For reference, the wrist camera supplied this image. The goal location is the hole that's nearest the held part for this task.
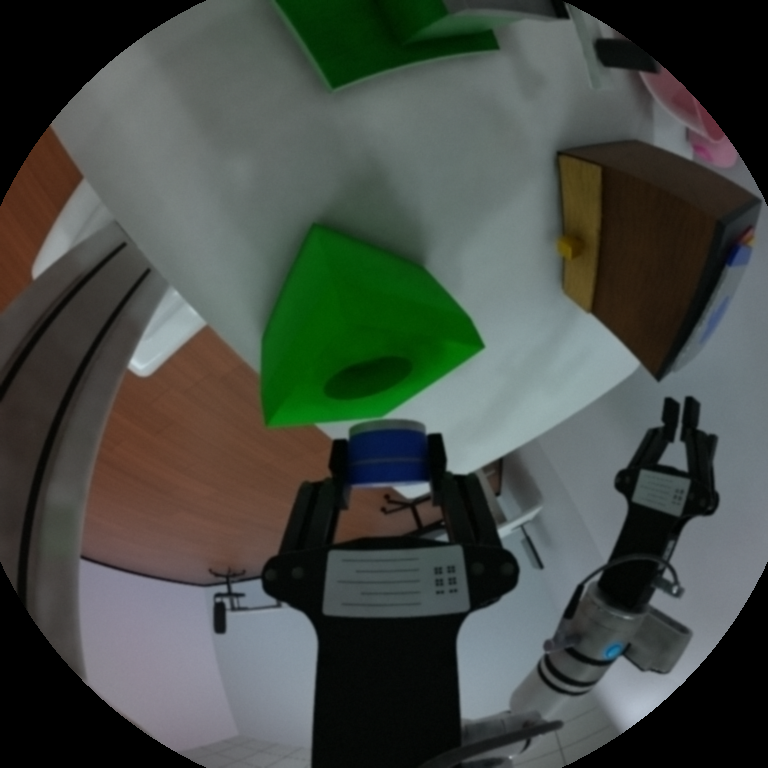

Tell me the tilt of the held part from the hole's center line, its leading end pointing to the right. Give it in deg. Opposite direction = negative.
15
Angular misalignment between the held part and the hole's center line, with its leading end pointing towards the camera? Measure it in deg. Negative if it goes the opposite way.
-3
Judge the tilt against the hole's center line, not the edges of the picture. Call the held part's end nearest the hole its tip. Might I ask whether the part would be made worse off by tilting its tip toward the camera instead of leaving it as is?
No
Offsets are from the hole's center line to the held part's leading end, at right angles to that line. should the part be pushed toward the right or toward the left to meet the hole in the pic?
toward the left
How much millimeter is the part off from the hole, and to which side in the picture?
1 mm to the right
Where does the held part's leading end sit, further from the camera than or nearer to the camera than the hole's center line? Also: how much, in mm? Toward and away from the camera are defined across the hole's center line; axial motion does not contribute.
13 mm further
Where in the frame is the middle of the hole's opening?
(368, 380)
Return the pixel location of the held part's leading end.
(387, 429)
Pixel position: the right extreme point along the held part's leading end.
(425, 426)
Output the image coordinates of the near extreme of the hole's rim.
(362, 361)
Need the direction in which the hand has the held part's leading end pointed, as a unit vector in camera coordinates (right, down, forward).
[-0.04, -0.92, 0.39]
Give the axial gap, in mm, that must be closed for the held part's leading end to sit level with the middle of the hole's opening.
22 mm
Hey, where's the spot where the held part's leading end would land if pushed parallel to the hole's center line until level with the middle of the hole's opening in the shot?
(374, 388)
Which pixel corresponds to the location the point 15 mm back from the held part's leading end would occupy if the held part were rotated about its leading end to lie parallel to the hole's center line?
(396, 458)
